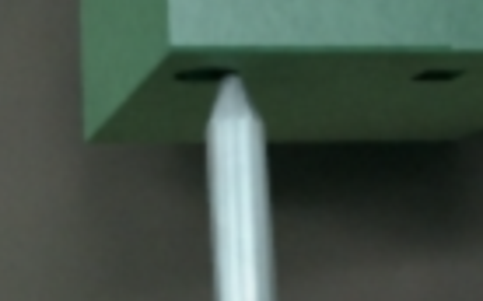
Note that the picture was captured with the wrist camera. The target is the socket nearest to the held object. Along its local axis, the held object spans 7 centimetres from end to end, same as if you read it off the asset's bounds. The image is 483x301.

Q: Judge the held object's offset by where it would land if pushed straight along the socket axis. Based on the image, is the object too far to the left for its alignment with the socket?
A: No
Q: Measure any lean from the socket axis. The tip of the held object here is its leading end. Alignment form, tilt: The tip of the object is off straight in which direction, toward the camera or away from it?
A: The tip is off straight by 10° away from the camera.
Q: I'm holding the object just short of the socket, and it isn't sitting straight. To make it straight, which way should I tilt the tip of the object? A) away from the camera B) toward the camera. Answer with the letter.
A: B
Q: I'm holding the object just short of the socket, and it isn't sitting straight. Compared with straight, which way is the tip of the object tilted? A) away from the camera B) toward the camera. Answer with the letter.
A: A
